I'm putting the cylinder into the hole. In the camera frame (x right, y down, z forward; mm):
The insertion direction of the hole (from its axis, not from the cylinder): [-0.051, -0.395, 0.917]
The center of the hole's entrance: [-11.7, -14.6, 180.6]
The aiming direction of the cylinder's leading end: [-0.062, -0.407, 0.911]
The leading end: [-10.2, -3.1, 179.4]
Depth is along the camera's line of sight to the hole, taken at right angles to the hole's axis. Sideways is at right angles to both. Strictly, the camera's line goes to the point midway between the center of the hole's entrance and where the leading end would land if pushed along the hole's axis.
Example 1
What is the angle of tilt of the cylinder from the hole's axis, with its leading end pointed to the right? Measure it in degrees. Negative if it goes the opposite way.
-1

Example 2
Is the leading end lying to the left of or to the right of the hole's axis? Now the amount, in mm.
right, 1.6 mm

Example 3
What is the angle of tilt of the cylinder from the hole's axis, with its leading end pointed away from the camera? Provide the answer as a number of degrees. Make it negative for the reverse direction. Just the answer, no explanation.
-1

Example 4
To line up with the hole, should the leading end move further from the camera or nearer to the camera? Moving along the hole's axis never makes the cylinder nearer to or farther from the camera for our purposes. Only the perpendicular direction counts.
nearer
